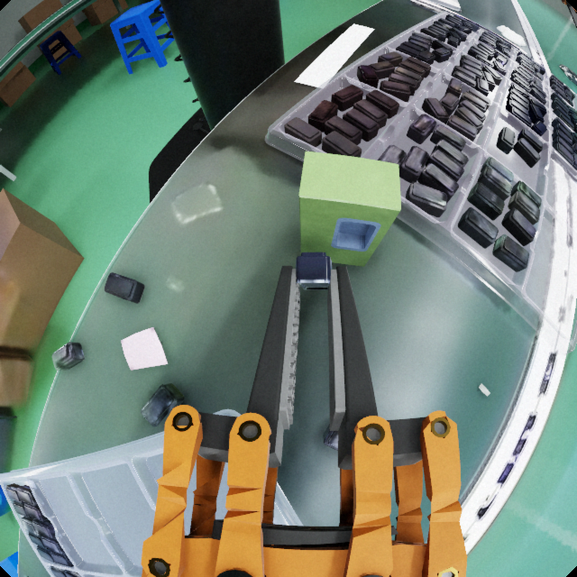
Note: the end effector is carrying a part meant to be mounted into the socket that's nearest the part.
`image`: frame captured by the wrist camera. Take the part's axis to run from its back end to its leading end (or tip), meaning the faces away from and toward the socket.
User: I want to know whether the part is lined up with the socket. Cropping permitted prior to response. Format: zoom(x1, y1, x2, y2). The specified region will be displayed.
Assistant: zoom(220, 160, 410, 350)
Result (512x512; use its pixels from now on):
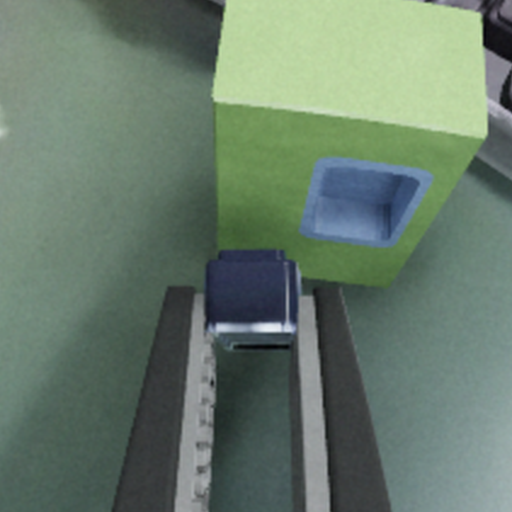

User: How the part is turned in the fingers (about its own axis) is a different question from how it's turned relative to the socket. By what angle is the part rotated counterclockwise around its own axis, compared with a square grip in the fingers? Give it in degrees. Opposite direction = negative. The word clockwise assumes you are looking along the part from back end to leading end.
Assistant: +6

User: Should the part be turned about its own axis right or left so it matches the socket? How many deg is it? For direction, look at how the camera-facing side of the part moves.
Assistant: Right, 7°

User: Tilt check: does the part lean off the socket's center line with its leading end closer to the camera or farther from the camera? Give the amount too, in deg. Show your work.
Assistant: Leading end at [257, 265]
10 mm back along its center line: [257, 323]
If it were straight, that would be at [251, 321]
The difference has a component of 2.1 px farther from the camera
At about 1.63 px/mm, that's 2.1 / 1.63 = 1.3 mm
Its back end leans asin(1.3 / 10) = 7° that way, so its leading end points closer to the camera
=> Closer, 7°

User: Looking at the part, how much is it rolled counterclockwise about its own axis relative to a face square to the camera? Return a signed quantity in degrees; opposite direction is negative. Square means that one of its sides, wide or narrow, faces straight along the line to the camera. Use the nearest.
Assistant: +5

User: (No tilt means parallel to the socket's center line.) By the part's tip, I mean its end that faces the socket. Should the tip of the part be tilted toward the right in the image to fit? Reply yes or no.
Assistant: yes

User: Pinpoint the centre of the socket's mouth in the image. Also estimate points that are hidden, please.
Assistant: [360, 207]

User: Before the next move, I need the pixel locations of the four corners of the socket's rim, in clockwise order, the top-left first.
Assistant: [325, 164], [423, 178], [387, 242], [307, 232]

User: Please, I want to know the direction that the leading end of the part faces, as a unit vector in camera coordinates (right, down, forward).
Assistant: [0.02, -0.99, 0.11]

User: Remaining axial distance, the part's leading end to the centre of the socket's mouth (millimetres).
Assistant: 13.2 mm

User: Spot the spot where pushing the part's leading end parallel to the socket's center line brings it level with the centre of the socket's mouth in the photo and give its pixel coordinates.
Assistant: [265, 195]
